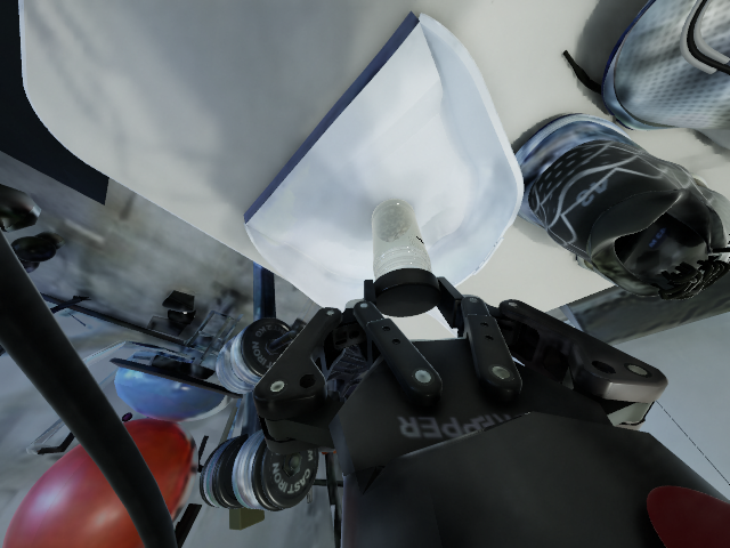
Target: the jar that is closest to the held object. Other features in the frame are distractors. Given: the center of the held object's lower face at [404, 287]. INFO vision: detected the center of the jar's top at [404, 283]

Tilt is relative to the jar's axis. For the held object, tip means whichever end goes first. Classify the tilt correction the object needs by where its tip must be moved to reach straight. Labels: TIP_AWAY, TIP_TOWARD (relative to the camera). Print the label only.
TIP_AWAY
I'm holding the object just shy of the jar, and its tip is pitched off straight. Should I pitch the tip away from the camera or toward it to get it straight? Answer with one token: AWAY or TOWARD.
AWAY
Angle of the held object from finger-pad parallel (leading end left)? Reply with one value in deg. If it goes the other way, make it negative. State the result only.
0
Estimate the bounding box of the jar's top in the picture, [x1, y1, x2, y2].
[376, 262, 432, 300]
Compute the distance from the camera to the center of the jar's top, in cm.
17.3 cm
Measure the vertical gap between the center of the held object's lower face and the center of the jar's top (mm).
5.5 mm
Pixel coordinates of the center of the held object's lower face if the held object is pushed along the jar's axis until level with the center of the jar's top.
[403, 282]
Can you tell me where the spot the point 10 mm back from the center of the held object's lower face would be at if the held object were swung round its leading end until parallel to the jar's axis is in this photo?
[405, 297]
